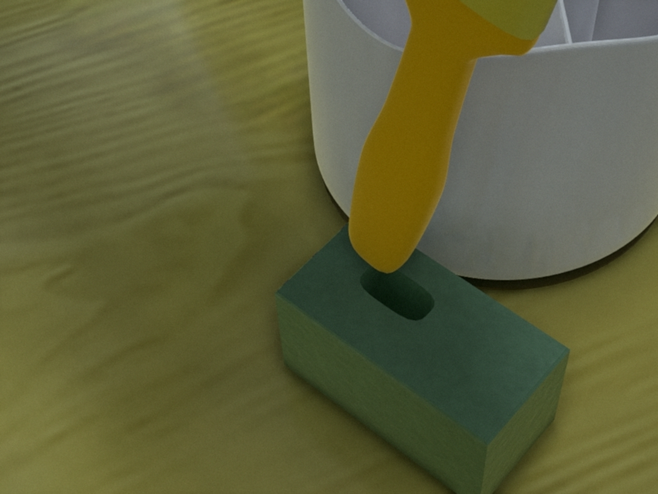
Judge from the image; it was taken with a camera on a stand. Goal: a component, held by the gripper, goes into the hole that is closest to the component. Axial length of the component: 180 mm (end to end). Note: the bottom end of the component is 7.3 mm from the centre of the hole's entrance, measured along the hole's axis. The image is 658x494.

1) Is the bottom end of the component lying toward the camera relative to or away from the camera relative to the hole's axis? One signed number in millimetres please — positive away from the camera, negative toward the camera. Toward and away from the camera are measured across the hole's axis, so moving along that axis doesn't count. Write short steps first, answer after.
Leading end at [373, 258], hole at [397, 291]
Gap along the axis ≈ 7.3 mm
Pushed straight in, it lands at [373, 273]
Its miss has a component of 18.4 px away from the camera
Scale that way ≈ 2.98 px/mm
Offset = 18.4 / 2.98 = 6.2 mm
Answer: +6.2
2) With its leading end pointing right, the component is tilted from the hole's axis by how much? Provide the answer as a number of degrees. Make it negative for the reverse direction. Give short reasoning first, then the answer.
Leading end at [373, 258]
50 mm back along its center line: [405, 161]
If it were straight, that would be at [371, 138]
The difference has a component of 34.0 px right
At about 4.16 px/mm, that's 34.0 / 4.16 = 8.2 mm
Its upper end leans asin(8.2 / 50) = 9° that way, so its leading end points left
Answer: -9
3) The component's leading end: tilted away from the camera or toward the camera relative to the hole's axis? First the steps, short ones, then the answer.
Leading end at [373, 258]
50 mm back along its center line: [405, 161]
If it were straight, that would be at [371, 138]
The difference has a component of 20.1 px toward the camera
At about 3.18 px/mm, that's 20.1 / 3.18 = 6.3 mm
Its upper end leans asin(6.3 / 50) = 7° that way, so its leading end points away from the camera
Answer: Away
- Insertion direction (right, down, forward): [0.04, 0.59, 0.81]
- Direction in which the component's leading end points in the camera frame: [-0.12, 0.47, 0.87]
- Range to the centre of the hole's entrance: 34.0 cm
